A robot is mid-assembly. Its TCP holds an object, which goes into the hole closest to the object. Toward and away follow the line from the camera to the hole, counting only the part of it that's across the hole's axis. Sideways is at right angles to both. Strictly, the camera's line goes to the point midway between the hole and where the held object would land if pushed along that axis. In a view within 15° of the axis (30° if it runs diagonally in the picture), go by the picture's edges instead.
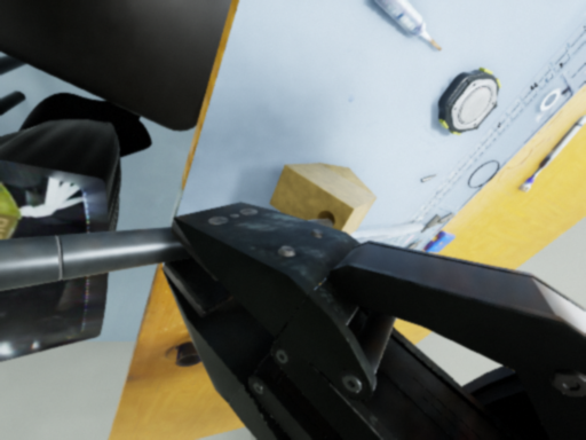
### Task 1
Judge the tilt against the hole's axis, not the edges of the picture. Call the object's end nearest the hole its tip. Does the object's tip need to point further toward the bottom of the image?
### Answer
No
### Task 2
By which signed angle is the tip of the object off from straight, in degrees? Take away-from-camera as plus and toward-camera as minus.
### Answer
-5.3°
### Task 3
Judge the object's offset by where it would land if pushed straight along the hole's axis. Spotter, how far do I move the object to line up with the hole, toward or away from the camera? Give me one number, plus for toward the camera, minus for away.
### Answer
-3 mm
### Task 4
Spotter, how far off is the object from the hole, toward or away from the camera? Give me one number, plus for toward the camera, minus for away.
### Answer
+3 mm
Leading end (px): (328, 224)
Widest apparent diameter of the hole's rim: 19 px
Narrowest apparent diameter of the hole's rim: 17 px
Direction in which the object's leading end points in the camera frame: [0.68, -0.06, 0.74]
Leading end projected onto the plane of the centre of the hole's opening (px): (332, 222)
